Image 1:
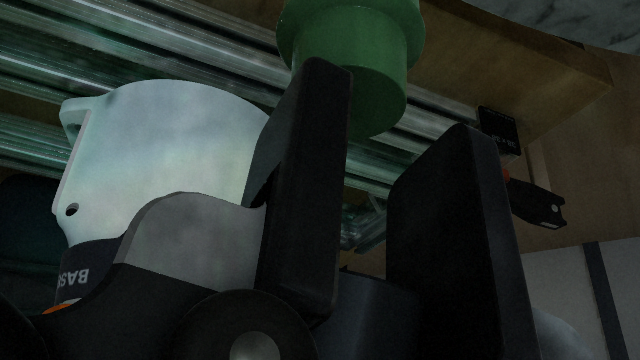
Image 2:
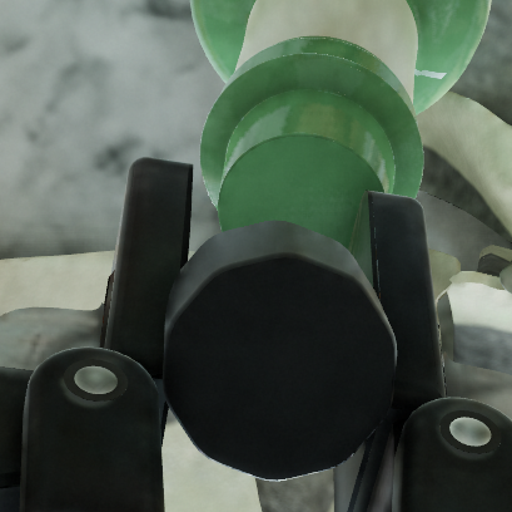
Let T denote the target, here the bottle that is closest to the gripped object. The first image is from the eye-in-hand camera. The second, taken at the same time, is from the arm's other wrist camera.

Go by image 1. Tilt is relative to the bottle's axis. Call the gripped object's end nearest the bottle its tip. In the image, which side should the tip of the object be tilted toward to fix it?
Left
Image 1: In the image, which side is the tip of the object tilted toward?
Right
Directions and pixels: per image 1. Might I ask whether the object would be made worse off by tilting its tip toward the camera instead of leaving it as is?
Yes
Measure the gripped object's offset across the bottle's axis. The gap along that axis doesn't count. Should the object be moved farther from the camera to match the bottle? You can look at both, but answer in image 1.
No
